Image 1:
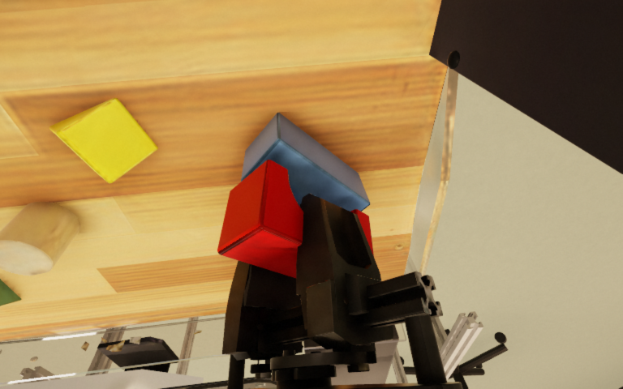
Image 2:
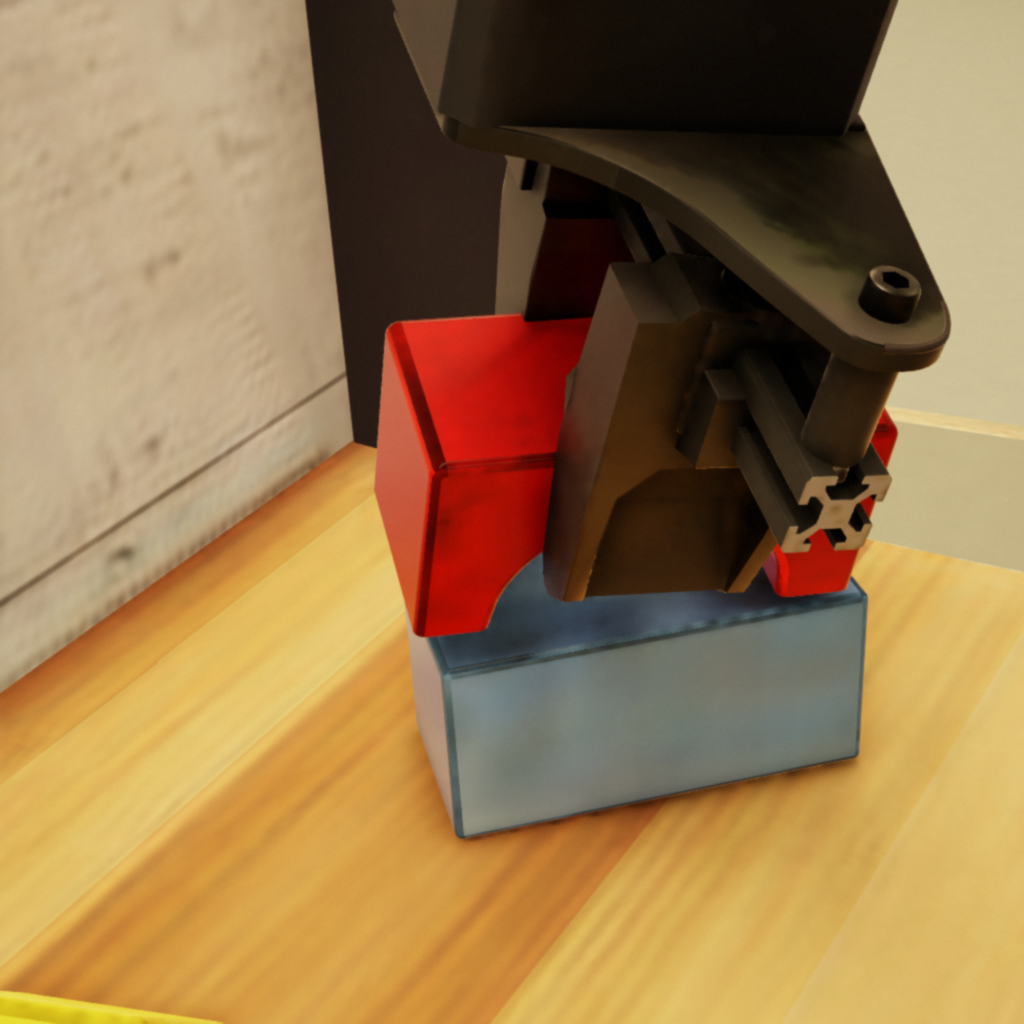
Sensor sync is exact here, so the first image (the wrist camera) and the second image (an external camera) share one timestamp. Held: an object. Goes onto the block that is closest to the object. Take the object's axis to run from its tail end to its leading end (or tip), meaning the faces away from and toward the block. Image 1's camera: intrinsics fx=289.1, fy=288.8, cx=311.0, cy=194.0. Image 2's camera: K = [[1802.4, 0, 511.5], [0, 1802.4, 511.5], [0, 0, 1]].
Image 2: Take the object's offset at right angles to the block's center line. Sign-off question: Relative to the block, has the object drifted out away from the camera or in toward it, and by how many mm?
In toward the camera, 2.6 mm

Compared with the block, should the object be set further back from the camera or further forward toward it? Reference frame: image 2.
Further back

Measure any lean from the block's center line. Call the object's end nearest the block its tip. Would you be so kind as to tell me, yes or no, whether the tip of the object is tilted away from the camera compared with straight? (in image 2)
Yes

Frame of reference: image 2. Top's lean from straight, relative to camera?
13° toward the camera.

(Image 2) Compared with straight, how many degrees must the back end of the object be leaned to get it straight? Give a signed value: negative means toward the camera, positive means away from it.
+13°

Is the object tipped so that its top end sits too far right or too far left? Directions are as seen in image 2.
right

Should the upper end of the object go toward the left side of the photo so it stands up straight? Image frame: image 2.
Yes

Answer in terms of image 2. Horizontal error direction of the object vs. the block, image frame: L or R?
L
